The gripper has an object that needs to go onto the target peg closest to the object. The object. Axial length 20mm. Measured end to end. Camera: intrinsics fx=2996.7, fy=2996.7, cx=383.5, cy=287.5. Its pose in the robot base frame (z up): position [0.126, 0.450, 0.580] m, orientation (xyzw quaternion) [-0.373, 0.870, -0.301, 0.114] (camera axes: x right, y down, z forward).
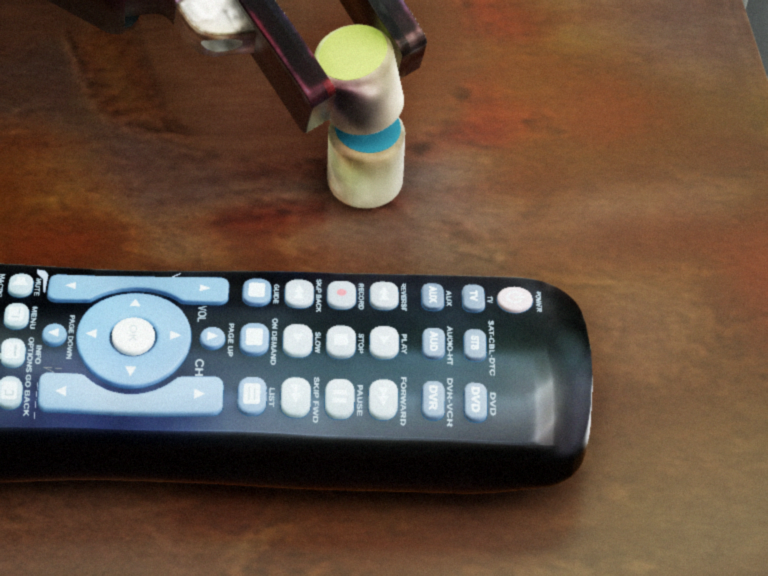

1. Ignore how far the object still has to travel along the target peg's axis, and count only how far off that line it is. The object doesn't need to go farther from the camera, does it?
No, it doesn't.
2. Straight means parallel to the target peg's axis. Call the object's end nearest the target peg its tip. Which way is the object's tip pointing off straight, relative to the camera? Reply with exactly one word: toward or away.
away
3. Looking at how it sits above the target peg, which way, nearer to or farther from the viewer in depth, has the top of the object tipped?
Toward the viewer
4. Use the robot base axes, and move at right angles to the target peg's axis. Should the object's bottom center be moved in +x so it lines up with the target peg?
no
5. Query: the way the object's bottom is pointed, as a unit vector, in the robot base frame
[-0.10, -0.14, -0.99]
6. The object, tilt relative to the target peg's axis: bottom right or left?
right
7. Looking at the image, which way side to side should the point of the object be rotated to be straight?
Left
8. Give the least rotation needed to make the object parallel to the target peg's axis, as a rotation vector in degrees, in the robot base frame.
[8, -6, 0]
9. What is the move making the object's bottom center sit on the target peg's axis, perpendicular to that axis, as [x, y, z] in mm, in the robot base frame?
[-1.5, 0.8, 0.0]
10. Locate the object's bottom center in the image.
(365,106)
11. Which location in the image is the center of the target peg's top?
(366,129)
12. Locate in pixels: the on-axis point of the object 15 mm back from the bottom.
(355,65)
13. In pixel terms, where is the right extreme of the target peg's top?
(405,131)
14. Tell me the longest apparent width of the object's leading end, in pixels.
79 px
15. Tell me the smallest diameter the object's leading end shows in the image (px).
60 px
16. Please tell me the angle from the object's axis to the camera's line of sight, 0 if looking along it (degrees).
40°
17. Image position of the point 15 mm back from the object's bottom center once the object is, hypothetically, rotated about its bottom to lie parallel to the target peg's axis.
(366,63)
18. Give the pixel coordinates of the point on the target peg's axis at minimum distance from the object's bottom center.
(367,111)
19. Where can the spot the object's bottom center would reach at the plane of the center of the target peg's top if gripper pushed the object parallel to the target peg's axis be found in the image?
(364,124)
